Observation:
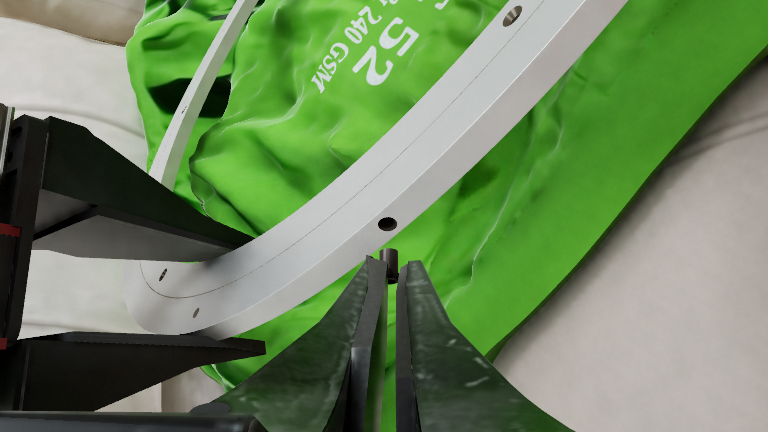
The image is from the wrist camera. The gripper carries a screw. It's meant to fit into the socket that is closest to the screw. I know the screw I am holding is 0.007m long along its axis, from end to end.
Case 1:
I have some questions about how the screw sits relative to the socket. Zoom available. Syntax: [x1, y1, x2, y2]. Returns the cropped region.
[330, 200, 430, 300]
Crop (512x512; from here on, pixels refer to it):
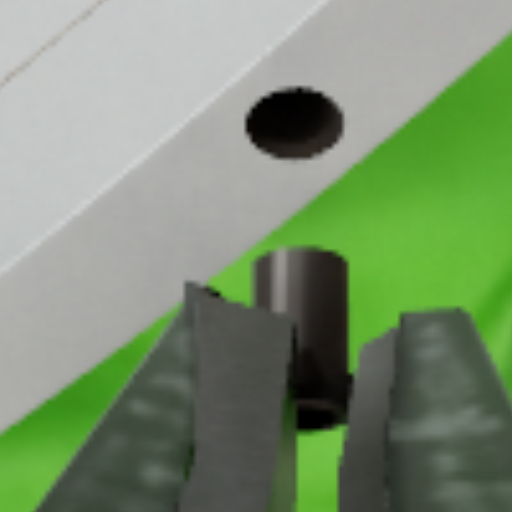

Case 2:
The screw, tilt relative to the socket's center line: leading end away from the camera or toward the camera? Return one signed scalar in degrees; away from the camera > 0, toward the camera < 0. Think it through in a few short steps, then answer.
If it were straight, the screw would be seen about 45° from end-on
It's seen about 67° from end-on
Its rear end leans 67 - 45 = 22° away from the camera, so its leading end points toward the camera
Answer: -22

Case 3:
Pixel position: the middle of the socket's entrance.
(295, 124)

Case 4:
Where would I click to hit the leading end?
(299, 265)

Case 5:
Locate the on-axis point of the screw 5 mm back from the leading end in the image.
(301, 373)

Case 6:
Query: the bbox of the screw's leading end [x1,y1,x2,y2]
[252, 247, 347, 284]

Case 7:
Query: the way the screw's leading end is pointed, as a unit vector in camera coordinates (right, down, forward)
[-0.01, -0.90, 0.44]

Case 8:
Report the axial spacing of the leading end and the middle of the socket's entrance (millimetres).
8.5 mm

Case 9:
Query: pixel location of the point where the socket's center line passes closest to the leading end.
(300, 256)

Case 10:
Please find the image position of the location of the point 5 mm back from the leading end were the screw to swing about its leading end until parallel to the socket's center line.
(303, 348)

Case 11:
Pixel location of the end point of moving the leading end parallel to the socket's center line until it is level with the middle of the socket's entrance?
(295, 134)
